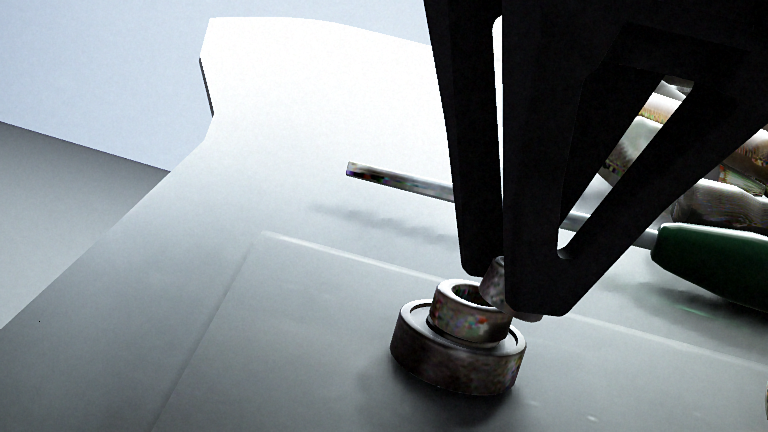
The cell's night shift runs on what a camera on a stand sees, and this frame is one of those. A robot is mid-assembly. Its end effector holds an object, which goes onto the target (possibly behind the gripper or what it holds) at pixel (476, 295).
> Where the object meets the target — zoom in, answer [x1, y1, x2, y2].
[390, 172, 650, 432]
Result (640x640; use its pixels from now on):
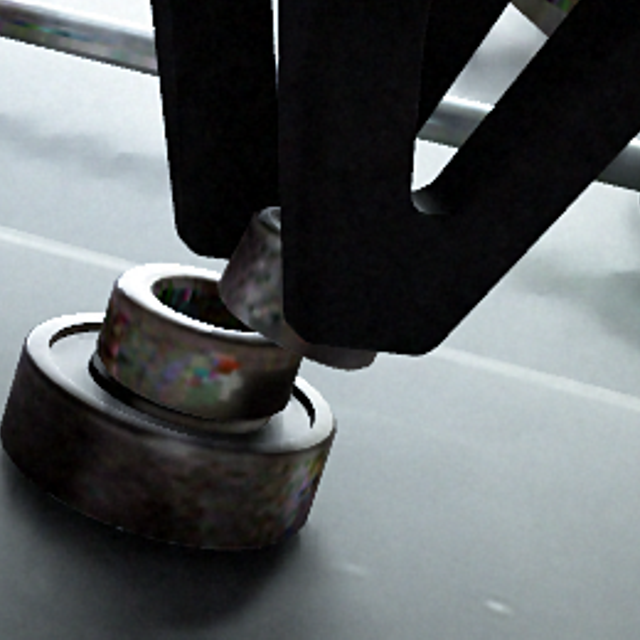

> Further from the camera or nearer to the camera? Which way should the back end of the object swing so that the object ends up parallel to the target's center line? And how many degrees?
nearer, 5°

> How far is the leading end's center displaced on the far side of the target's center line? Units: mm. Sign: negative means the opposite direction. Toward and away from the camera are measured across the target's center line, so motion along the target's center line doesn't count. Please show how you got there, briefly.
Leading end at [291, 330], target at [212, 303]
Gap along the axis ≈ 1.9 mm
Pushed straight on, it lands at [285, 349]
Its miss has a component of 22.8 px nearer to the camera
Scale that way ≈ 3.61 px/mm
Offset = 22.8 / 3.61 = 6.3 mm
Answer: -6.3

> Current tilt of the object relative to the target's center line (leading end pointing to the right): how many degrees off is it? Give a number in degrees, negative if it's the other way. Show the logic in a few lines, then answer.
Leading end at [291, 330]
10 mm back along its center line: [340, 235]
If it were straight, that would be at [321, 230]
The difference has a component of 19.8 px to the right
At about 11.08 px/mm, that's 19.8 / 11.08 = 1.8 mm
Its back end leans asin(1.8 / 10) = 10° that way, so its leading end points to the left
Answer: -10
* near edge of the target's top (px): [201, 336]
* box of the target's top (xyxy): [116, 260, 310, 347]
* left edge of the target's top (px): [115, 273]
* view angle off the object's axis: 76°
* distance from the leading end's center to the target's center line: 9.9 mm
